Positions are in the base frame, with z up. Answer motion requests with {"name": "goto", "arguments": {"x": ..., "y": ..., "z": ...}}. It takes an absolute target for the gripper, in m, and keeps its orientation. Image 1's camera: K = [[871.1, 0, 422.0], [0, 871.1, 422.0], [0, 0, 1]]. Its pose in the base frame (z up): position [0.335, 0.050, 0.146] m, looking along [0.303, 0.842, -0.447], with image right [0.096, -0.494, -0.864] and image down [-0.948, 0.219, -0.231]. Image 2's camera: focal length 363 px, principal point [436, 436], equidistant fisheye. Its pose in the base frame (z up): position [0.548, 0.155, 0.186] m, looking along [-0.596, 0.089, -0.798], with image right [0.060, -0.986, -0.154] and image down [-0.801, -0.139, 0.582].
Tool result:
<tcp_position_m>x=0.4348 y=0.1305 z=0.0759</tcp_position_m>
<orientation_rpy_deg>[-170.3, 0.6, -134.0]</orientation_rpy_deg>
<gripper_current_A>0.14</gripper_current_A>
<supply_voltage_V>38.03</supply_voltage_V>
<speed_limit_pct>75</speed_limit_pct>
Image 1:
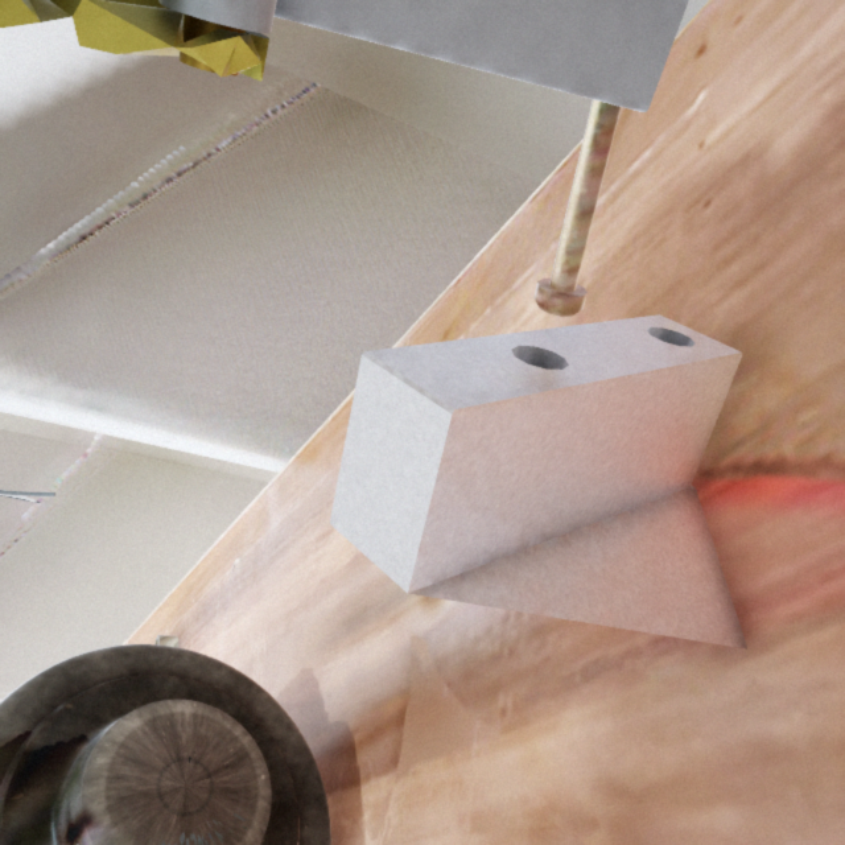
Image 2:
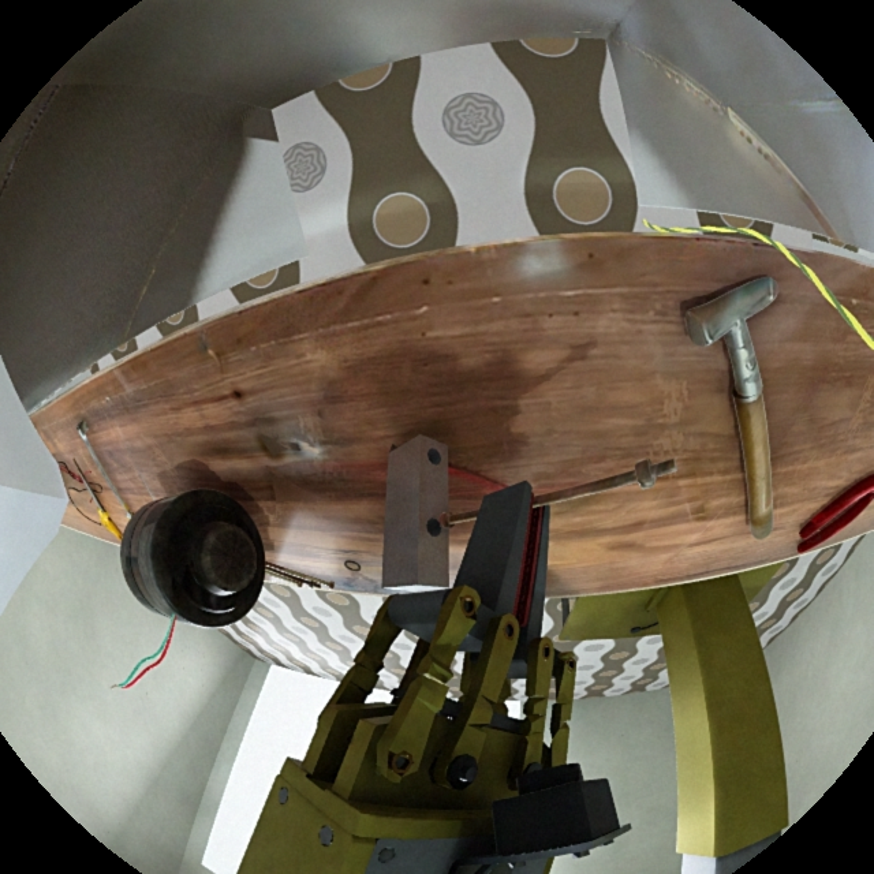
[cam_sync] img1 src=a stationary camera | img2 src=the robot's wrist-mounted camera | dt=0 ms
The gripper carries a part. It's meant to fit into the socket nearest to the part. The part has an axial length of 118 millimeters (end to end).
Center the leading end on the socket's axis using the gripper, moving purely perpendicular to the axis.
{"name": "goto", "arguments": {"x": 0.4337, "y": 0.1297, "z": 0.0772}}
